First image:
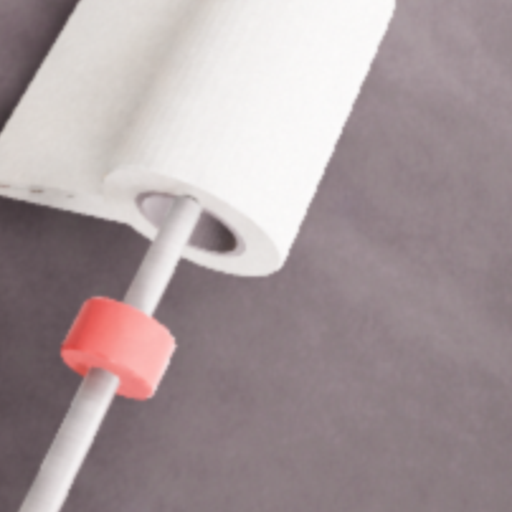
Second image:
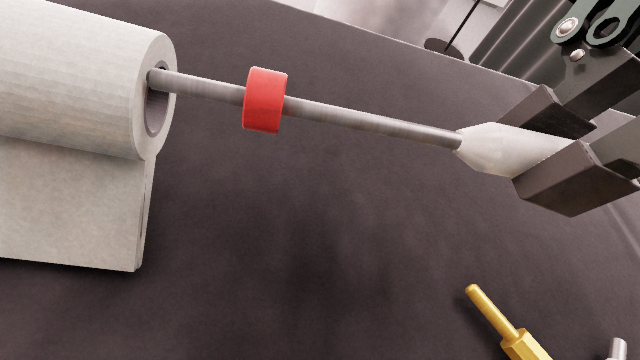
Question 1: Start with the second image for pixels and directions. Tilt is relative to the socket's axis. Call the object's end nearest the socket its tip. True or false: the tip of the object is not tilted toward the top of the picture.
True

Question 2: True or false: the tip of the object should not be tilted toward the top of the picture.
False

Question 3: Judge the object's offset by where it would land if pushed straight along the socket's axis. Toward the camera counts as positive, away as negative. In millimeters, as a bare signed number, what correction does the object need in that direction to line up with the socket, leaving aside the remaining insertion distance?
-9.6

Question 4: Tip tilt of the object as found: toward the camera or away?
As found, the tip is tilted 2° away from the camera.

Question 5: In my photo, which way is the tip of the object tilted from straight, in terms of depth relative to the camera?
Away from the camera

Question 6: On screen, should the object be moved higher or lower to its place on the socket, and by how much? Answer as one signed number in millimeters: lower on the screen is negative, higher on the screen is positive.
-4.5 mm
